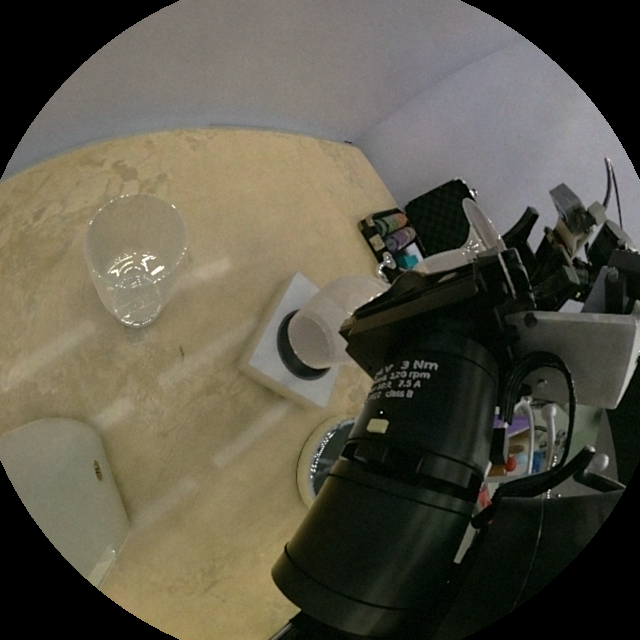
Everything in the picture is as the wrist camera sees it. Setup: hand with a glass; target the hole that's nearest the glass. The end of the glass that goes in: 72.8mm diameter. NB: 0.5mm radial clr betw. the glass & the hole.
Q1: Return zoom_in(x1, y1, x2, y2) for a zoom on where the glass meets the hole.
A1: zoom_in(210, 160, 540, 490)
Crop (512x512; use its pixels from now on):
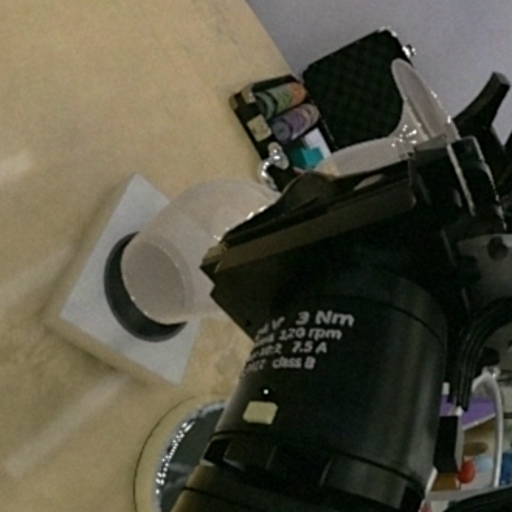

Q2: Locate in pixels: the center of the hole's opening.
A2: (152,285)

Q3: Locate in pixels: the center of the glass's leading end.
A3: (156,280)

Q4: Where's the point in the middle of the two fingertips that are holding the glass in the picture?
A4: (323,182)

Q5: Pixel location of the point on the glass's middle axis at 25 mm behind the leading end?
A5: (182,265)

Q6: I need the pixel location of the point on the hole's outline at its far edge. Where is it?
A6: (188,274)

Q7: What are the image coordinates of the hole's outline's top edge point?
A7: (137,236)

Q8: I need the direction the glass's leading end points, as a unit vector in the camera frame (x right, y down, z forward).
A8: [-0.71, 0.43, 0.56]

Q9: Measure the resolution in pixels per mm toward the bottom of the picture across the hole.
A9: 1.4

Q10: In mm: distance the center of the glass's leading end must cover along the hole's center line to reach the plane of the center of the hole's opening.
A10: 10 mm

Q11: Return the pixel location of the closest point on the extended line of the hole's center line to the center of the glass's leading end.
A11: (161,283)

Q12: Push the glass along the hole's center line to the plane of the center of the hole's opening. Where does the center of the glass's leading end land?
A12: (147,283)

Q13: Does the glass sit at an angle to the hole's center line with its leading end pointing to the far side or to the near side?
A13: near side

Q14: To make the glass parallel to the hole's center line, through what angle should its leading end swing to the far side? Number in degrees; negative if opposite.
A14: 12

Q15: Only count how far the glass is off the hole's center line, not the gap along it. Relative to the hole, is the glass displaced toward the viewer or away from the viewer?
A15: Toward the viewer

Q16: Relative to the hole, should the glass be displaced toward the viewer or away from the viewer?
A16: Away from the viewer

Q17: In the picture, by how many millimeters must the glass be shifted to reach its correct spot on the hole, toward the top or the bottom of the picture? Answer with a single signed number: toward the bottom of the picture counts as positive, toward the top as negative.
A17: +3 mm

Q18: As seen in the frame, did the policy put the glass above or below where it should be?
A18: Above

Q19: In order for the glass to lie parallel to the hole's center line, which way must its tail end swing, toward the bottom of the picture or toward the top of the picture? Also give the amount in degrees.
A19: 9° down

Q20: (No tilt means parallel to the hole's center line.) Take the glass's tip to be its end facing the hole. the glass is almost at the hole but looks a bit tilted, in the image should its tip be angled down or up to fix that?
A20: its tip should be angled up.
